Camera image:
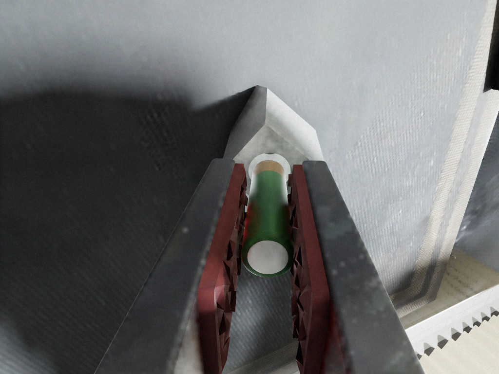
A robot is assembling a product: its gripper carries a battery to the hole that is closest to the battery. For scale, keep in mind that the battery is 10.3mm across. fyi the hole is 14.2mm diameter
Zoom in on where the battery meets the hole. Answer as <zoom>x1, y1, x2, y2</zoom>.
<zoom>160, 80, 350, 270</zoom>
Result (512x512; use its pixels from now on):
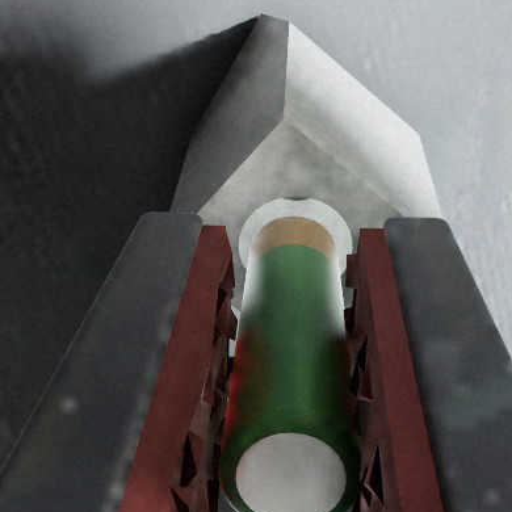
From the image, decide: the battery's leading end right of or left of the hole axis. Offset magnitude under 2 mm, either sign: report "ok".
ok
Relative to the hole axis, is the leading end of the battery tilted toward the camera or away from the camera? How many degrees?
Away, 10°
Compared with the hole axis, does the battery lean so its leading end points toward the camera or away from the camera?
Away
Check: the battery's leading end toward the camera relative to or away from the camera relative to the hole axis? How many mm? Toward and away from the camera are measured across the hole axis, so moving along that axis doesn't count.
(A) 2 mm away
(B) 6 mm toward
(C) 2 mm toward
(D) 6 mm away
C
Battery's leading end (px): (293, 251)
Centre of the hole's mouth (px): (295, 247)
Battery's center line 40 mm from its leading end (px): (291, 444)
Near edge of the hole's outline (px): (296, 196)
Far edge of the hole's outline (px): (294, 294)
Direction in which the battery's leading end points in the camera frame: [0.06, -0.40, 0.91]
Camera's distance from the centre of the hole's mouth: 10.3 cm
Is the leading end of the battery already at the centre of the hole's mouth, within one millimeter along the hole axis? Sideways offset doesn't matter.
No
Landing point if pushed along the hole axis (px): (293, 232)
